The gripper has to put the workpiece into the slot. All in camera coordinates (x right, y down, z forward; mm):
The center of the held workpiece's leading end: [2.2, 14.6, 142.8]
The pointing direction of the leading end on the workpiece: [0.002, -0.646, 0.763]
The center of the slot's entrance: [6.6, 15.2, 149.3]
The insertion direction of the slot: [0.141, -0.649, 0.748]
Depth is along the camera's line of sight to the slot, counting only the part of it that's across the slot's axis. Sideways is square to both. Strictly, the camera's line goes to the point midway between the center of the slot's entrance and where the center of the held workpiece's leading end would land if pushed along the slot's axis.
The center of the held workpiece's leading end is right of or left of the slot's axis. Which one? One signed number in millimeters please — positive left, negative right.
4.2
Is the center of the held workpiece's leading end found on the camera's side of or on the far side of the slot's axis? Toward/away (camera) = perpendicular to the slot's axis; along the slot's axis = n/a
camera's side
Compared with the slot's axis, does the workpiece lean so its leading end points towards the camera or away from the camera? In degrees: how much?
away, 1°
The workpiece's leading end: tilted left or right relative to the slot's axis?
left
